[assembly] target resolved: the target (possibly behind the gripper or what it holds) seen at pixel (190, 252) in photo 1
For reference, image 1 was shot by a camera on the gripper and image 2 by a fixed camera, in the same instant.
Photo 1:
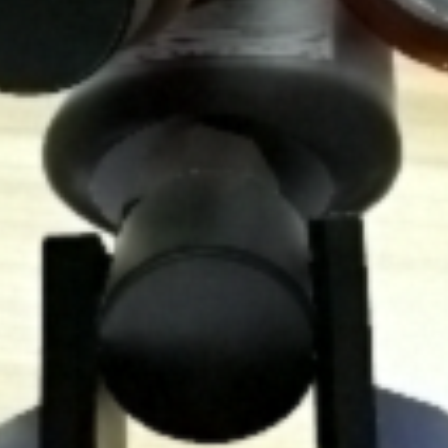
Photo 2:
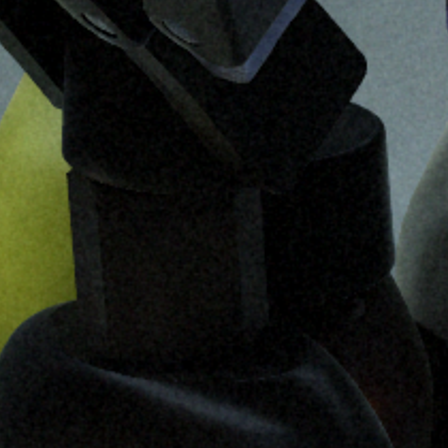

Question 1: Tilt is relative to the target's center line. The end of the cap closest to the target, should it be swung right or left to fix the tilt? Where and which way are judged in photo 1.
It should be swung right.
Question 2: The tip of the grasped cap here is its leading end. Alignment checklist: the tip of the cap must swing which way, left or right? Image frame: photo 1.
right
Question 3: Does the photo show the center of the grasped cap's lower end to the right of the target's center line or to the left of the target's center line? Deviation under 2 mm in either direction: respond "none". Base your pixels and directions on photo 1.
right
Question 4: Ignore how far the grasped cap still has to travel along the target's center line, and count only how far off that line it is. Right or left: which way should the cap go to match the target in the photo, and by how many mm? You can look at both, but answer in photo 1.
Left, 3.8 mm
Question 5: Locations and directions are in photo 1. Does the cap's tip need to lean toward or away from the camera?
It needs to lean toward the camera.
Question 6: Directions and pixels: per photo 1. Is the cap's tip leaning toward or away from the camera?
It's leaning away from the camera.
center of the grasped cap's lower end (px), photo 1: [213, 263]
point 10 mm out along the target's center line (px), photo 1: [180, 285]
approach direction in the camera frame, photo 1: [0.15, -0.46, 0.87]
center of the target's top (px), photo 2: [162, 165]
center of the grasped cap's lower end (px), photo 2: [177, 156]
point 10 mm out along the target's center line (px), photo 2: [157, 93]
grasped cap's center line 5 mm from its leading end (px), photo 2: [178, 120]
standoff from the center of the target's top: 2.2 mm
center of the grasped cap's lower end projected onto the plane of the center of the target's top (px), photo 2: [178, 172]
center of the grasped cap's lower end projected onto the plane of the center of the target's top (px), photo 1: [215, 256]
